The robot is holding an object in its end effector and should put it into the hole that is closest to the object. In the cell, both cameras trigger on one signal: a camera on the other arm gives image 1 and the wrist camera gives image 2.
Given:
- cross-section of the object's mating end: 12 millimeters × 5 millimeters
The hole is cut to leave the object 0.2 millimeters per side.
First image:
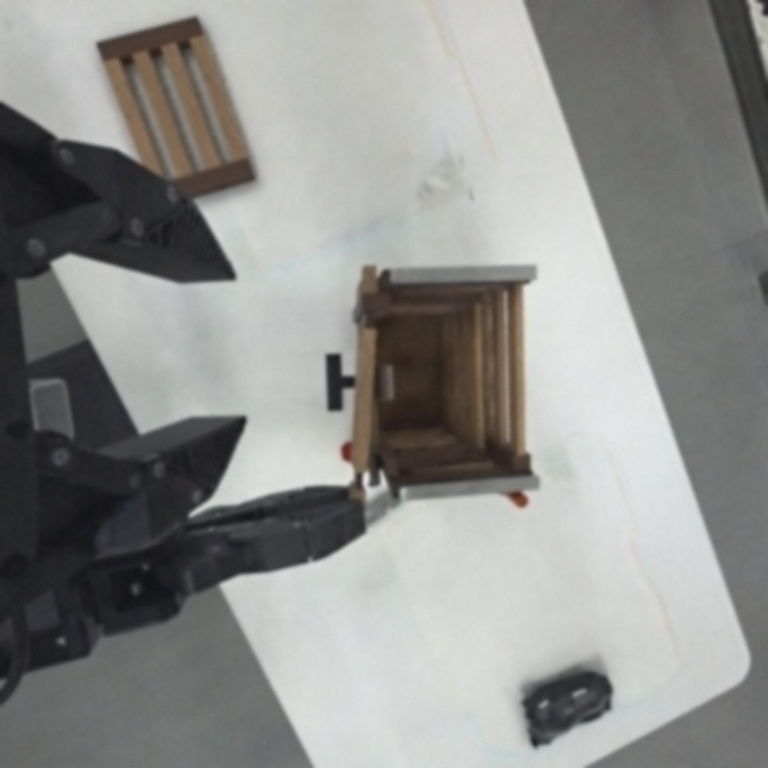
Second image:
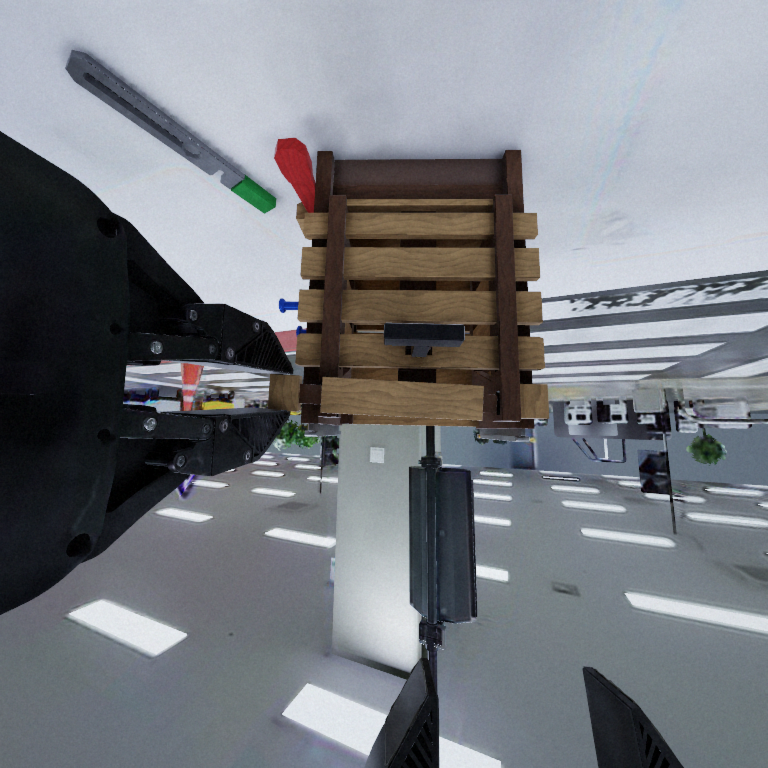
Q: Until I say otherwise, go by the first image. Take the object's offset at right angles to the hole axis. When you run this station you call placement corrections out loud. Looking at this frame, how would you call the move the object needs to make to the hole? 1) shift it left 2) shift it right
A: 2
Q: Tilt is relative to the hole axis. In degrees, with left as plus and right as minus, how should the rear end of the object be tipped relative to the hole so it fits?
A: -6.2°
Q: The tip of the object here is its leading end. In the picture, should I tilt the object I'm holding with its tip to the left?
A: Yes
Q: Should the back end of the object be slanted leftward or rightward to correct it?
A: It should be slanted rightward.
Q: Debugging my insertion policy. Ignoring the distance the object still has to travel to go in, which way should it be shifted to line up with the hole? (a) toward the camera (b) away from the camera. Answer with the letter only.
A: b
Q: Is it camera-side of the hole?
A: Yes.
